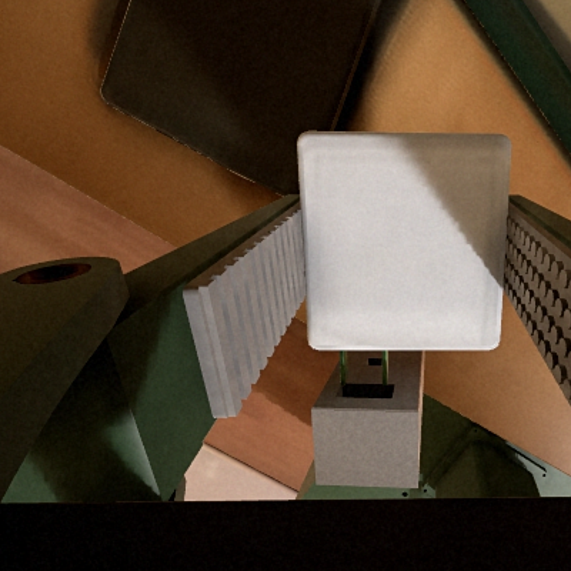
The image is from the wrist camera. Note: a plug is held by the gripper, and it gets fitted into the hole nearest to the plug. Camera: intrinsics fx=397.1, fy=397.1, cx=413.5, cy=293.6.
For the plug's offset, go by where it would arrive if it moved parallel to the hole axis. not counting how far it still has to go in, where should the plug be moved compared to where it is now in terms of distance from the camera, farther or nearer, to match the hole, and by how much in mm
nearer, 3 mm
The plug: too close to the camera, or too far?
Too far
